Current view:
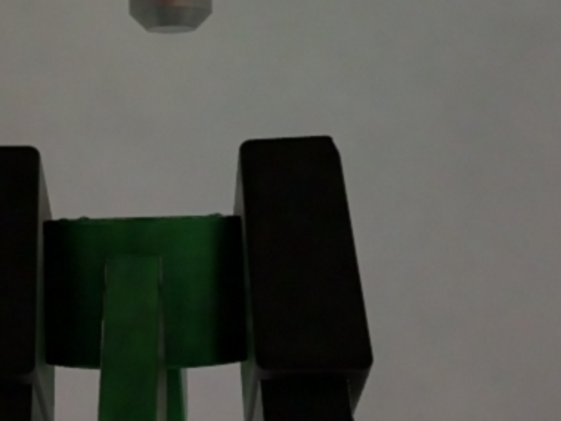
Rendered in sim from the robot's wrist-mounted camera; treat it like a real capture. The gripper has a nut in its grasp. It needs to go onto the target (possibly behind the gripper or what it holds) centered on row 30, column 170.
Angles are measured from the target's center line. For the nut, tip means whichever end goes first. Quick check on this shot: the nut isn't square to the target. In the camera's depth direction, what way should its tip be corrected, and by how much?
Away from the camera, 3°

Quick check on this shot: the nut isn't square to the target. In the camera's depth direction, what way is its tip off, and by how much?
Toward the camera, 3°

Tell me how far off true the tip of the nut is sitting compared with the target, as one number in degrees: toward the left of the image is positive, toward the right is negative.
2°

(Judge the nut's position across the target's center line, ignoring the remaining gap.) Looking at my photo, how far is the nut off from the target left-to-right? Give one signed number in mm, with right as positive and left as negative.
-2 mm

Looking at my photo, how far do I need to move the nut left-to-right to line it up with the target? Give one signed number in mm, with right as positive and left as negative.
+2 mm
